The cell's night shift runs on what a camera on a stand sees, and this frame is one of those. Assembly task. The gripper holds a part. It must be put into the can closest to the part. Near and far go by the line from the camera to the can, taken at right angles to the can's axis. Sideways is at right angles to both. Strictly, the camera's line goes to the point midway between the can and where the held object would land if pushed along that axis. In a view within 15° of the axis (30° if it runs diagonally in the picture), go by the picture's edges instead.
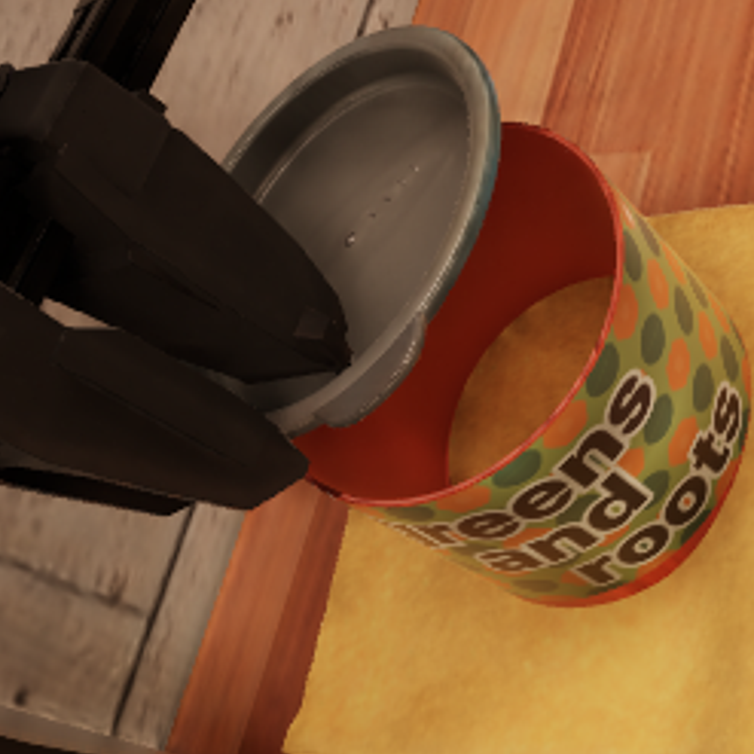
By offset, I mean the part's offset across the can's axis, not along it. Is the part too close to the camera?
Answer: No.

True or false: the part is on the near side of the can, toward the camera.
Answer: False

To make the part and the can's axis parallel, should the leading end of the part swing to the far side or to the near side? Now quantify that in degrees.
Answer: far side, 8°

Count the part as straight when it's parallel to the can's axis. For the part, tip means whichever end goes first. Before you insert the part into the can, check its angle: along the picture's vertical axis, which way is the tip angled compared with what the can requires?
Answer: Up

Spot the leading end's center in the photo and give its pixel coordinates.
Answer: [345, 243]

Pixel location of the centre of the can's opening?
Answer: [431, 301]

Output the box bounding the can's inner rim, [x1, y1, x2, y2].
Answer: [268, 126, 615, 500]

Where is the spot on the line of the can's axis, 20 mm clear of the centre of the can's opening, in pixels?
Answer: [352, 237]

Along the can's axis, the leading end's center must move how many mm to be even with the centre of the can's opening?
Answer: 14.5 mm

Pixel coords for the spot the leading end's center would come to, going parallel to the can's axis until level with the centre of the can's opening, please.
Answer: [402, 288]
